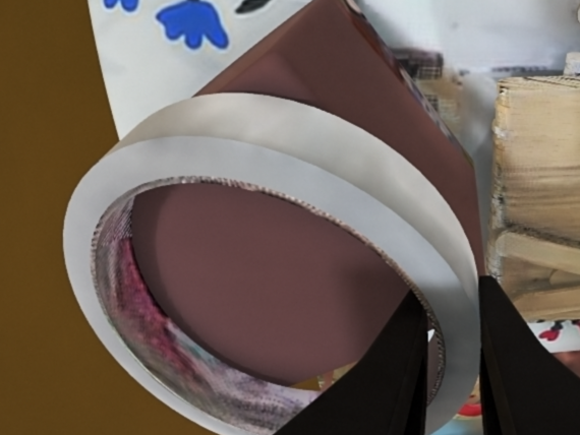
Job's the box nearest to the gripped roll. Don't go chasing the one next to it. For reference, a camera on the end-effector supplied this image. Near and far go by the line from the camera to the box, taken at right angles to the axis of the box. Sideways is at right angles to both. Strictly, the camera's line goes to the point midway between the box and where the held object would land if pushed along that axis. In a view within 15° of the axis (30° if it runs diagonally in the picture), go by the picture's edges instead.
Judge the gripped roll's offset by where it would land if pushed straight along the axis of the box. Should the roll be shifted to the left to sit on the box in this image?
Yes

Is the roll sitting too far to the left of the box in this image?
No

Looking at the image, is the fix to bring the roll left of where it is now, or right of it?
The fix is to bring it left.
